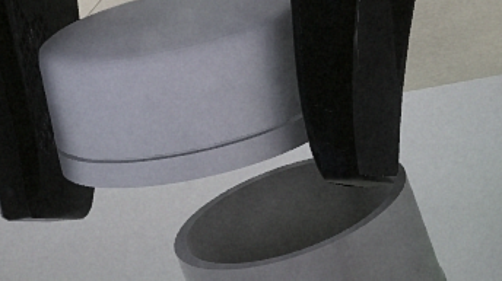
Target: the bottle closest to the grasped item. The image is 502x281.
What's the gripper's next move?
Swing the grasped item's upper end 7° left and 5° toward the camera, pivoting on its lower end. Shift the grasped item 8 mm right and 7 mm toward the camera. Then guide it straight on.
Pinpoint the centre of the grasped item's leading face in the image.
(199,139)
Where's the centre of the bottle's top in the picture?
(289,209)
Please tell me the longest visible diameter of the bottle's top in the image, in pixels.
244 px
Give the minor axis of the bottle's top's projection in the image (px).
90 px
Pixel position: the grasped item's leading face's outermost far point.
(187,106)
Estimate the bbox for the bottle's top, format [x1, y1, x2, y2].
[173, 152, 406, 269]
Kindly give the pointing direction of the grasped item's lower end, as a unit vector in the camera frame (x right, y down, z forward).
[0.22, 0.95, 0.21]
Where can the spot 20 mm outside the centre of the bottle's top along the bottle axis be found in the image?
(242,79)
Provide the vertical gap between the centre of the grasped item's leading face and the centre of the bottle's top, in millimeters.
11 mm
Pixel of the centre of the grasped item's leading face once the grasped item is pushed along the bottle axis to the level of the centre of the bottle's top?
(226,212)
